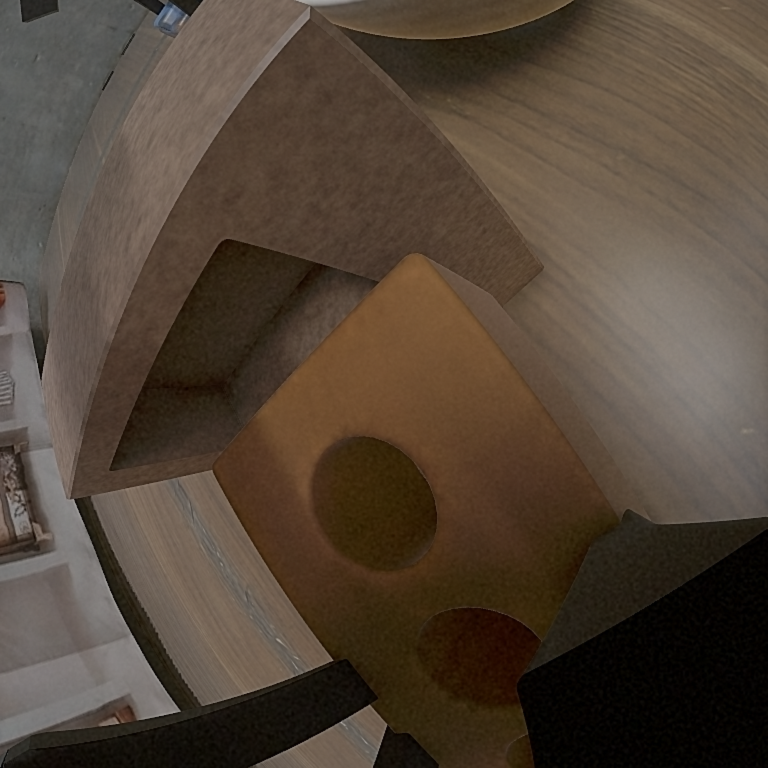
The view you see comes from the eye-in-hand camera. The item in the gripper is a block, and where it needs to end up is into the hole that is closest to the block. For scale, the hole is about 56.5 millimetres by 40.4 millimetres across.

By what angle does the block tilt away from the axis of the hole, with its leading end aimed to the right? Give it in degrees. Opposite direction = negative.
-1
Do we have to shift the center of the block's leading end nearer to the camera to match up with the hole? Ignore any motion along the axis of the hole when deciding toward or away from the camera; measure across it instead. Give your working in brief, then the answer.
Leading end at (352, 372), hole at (241, 381)
Gap along the axis ≈ 8.5 mm
Pushed straight in, it lands at (330, 338)
Its miss has a component of 7.9 px further from the camera
Scale that way ≈ 2.43 px/mm
Offset = 7.9 / 2.43 = 3.3 mm
Final answer: yes
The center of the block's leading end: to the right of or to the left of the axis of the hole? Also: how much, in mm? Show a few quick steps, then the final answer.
Leading end at (352, 372), hole at (241, 381)
Gap along the axis ≈ 8.5 mm
Pushed straight in, it lands at (330, 338)
Its miss has a component of 99.4 px to the right
Scale that way ≈ 5.26 px/mm
Offset = 99.4 / 5.26 = 18.9 mm
Final answer: 18.9 mm right
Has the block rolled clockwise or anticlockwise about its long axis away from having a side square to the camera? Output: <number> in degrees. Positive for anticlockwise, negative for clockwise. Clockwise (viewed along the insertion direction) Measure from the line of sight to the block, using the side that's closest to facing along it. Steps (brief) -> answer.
Across its leading end, its midline runs from (275, 447) to (460, 272)
Square to the camera, that would run from (238, 451) to (467, 295)
So it's rolled about 29° anticlockwise
Final answer: 29
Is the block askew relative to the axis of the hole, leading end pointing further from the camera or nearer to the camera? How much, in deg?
3° nearer
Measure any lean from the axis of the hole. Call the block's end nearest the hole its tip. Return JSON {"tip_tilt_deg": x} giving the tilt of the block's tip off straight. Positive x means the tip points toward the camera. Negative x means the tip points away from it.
{"tip_tilt_deg": 3}
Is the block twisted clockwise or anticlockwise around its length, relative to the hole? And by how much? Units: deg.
1° clockwise
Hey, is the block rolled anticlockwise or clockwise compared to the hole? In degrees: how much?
1° clockwise
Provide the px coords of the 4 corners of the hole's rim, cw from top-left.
(223, 237), (398, 288), (253, 444), (108, 471)
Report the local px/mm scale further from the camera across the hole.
2.6
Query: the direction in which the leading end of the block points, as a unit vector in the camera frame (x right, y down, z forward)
[-0.56, -0.80, 0.23]
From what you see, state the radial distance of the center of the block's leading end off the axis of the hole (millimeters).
19.2
